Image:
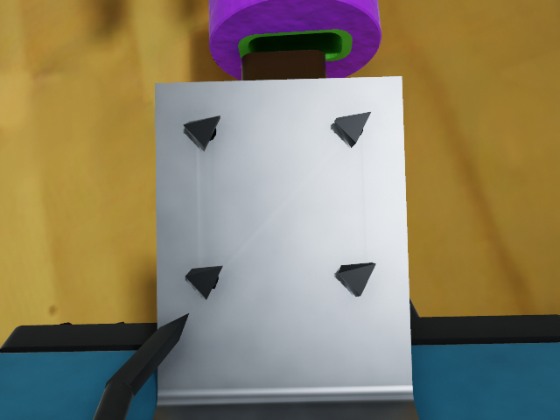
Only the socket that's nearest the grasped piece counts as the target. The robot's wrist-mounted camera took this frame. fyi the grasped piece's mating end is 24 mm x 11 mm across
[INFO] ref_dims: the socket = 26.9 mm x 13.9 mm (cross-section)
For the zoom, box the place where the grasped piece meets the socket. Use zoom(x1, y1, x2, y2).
zoom(170, 0, 370, 200)
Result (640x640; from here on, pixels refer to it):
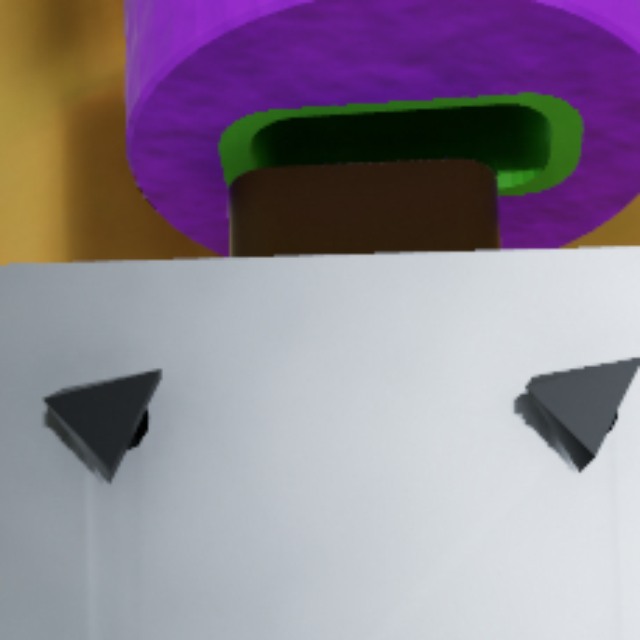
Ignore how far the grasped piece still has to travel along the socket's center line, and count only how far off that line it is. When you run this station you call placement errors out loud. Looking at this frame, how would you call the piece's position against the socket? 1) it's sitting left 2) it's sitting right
1
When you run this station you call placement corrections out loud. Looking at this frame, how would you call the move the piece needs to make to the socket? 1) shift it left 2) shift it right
2
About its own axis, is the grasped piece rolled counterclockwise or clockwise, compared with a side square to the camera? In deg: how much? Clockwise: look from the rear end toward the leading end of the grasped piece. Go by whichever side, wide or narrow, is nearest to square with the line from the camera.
1.5° counterclockwise
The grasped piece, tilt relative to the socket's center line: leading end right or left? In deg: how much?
1.1° right
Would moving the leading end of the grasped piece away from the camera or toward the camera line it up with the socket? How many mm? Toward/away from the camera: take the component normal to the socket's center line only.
1 mm toward
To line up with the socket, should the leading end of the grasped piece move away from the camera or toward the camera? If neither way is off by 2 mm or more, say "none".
none
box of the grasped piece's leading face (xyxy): [229, 157, 497, 229]
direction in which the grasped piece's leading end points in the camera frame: [-0.02, -0.95, 0.30]
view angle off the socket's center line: 58.3°
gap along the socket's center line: 3 mm
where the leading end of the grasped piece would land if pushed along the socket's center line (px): (361,163)
